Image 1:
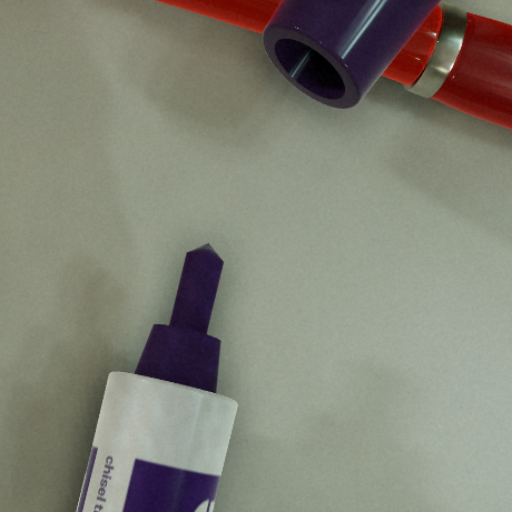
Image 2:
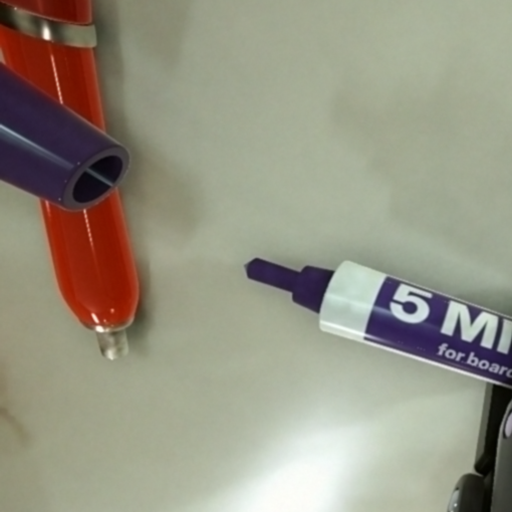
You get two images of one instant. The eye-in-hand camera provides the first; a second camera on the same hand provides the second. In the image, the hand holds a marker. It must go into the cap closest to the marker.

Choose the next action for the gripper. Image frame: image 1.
Swing the marker's rear end 21° left and 4° farther from the camera, pivoting on its leading end. Shift the marker 3.1 mm farther from the camera. Then slide it straight in.
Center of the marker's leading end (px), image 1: (208, 243)
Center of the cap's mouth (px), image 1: (309, 70)
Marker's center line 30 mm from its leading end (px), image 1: (154, 469)
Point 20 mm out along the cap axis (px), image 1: (223, 194)
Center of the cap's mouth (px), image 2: (98, 179)
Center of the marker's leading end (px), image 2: (243, 265)
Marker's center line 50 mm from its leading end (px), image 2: (462, 337)
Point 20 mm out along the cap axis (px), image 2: (213, 244)
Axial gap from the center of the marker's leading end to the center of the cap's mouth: 27.0 mm
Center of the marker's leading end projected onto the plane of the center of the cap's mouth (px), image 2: (87, 176)
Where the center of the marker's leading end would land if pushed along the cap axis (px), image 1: (327, 70)
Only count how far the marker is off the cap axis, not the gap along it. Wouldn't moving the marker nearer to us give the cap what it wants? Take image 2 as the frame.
No
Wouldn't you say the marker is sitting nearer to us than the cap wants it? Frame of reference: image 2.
Yes
